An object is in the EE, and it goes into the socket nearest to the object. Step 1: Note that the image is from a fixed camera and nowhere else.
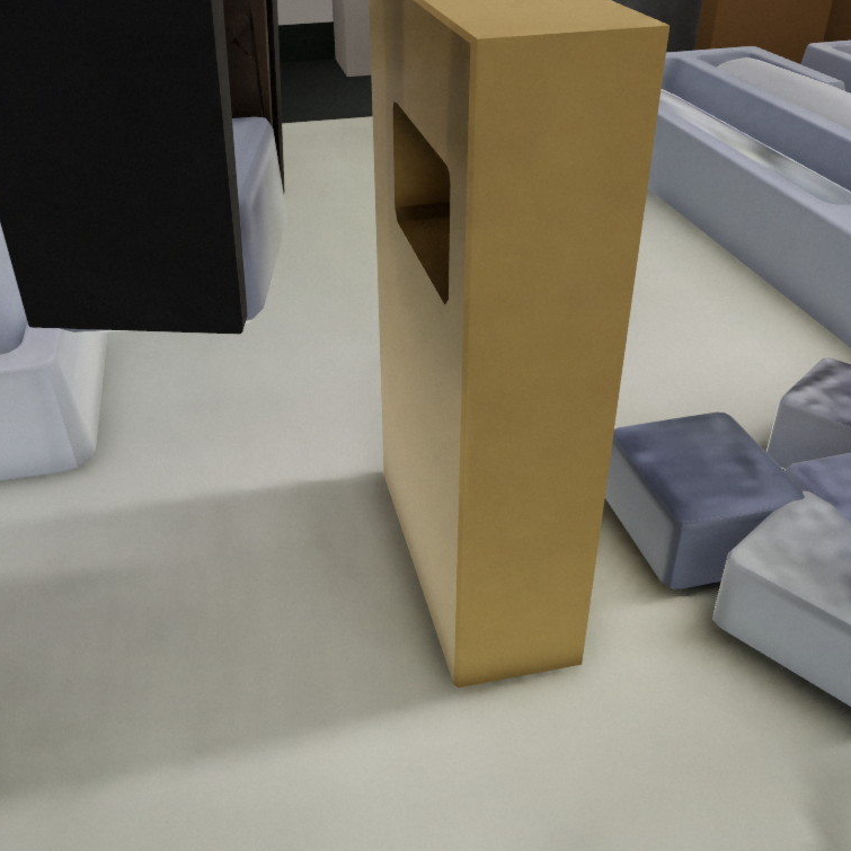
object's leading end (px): (268, 213)
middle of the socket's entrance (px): (418, 197)
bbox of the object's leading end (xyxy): [238, 113, 290, 326]
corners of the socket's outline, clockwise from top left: (392, 97), (450, 170), (448, 311), (394, 217)
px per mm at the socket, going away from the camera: 1.5
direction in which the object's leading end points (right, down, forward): [1.00, -0.05, -0.07]
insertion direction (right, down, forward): [0.98, -0.13, 0.16]
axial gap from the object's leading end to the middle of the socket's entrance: 22.0 mm
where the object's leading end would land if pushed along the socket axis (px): (425, 197)
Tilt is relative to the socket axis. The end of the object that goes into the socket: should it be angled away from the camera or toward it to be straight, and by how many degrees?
Away from the camera, 14°
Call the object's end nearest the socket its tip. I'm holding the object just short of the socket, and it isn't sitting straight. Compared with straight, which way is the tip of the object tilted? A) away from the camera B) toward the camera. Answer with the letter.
B
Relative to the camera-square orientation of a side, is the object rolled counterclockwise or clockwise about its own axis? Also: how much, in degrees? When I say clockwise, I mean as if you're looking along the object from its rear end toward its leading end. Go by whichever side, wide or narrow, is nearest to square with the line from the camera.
clockwise, 24 deg
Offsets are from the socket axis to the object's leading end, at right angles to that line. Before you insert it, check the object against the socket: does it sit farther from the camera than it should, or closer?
Closer
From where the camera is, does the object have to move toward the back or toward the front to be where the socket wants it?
back
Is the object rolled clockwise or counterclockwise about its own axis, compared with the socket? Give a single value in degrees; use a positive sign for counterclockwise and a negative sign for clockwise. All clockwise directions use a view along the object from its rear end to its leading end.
-2
